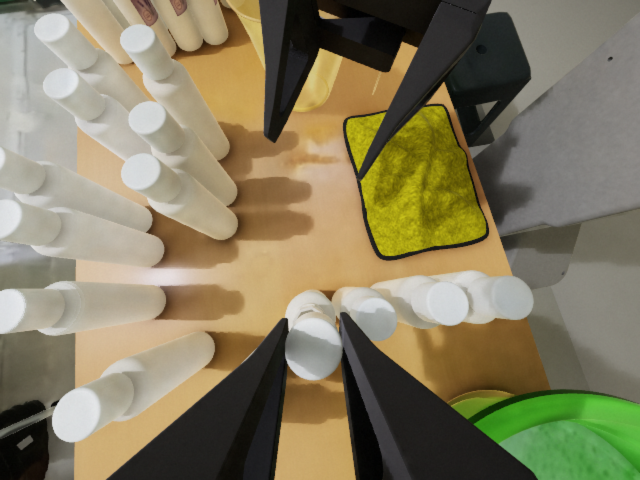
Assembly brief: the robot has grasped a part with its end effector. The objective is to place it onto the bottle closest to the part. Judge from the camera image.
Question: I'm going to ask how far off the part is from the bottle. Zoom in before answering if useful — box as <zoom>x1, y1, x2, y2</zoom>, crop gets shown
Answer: <zoom>260, 270, 360, 370</zoom>
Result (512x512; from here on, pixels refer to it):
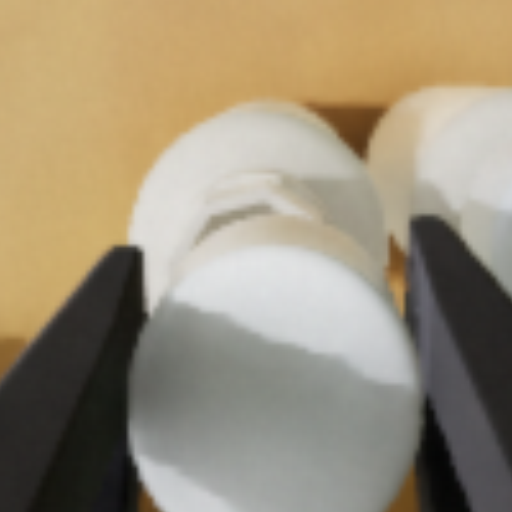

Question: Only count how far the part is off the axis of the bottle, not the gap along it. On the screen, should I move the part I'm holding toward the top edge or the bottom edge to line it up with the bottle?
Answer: top

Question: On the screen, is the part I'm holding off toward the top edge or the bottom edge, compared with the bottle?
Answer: bottom
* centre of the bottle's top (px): (253, 277)

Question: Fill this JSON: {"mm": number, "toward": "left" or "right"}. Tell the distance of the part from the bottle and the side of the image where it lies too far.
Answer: {"mm": 3.0, "toward": "right"}

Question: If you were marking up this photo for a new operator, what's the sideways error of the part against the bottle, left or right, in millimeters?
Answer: Right, 3.0 mm
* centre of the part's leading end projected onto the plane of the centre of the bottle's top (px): (278, 311)
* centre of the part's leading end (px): (277, 344)

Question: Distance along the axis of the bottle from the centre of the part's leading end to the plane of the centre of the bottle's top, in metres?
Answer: Unclear from nearly end-on: about 0.0070 to 0.0230 m. A look from the side would settle it.
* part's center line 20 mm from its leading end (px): (275, 395)
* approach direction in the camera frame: [-0.02, 0.20, 0.98]
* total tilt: 0.3°
